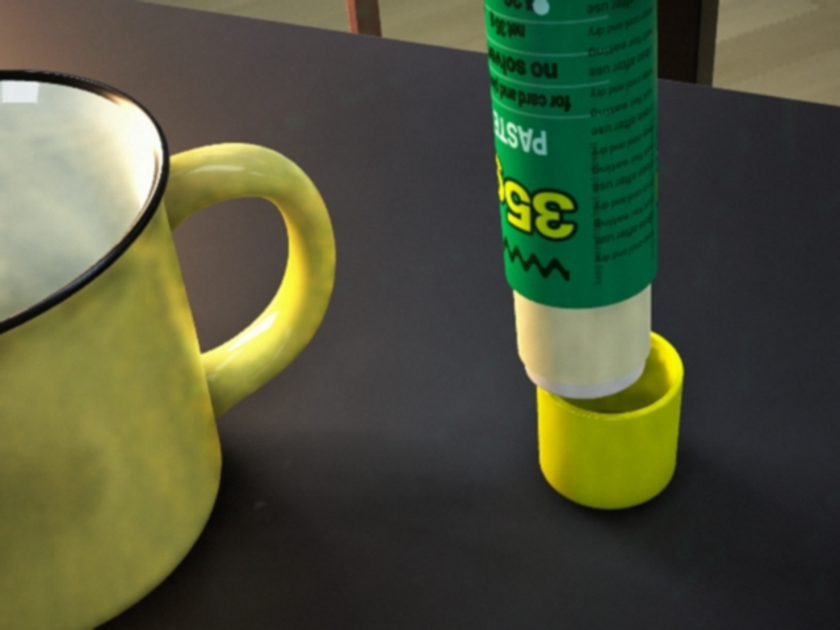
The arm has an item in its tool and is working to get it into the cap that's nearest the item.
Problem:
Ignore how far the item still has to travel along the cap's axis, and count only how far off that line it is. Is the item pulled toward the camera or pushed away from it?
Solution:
pulled
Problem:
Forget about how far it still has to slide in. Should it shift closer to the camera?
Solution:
No
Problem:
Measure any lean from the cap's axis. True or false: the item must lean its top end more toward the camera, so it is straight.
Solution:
True
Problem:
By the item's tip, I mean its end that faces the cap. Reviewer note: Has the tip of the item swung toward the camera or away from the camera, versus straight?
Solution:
The tip has swung 6° toward the camera.
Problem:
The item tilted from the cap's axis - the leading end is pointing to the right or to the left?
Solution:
Right
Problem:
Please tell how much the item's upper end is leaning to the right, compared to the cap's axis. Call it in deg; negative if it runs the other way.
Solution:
-2
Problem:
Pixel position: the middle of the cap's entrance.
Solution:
(609, 368)
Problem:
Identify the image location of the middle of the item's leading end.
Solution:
(584, 364)
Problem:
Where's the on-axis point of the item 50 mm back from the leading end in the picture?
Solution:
(575, 146)
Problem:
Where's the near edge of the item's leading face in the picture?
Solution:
(583, 401)
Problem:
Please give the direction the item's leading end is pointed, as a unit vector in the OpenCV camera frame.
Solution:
[0.11, 0.83, 0.54]
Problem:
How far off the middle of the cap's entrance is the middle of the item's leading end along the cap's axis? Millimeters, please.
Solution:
3.7 mm
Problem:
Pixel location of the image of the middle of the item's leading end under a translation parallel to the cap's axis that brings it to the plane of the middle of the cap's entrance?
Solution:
(584, 377)
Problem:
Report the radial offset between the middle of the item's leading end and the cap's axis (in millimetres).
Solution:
6.0 mm
